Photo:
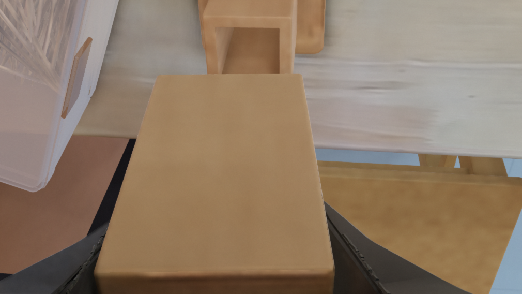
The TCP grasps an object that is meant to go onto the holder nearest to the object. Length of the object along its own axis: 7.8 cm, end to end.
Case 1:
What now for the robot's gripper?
Tilt the object's rear end 5° left and 6° to the far side, pivoting on its leading end. Shift the object 5.0 mm to the near side. Then guide it straight on.
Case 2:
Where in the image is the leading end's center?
[232, 135]
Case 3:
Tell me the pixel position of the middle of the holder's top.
[248, 55]
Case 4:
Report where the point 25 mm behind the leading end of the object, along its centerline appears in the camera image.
[229, 184]
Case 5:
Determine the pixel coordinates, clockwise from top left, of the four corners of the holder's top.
[200, 14], [292, 16], [291, 93], [208, 91]
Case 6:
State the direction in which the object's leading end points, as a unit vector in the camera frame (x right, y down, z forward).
[-0.02, -0.54, 0.84]
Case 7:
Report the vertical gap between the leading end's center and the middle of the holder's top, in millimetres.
41.2 mm
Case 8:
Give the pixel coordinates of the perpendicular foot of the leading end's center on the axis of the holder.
[233, 122]
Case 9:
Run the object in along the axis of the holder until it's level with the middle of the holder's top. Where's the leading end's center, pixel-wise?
[246, 67]
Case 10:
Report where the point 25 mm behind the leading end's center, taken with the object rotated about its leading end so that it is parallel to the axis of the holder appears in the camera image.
[220, 191]
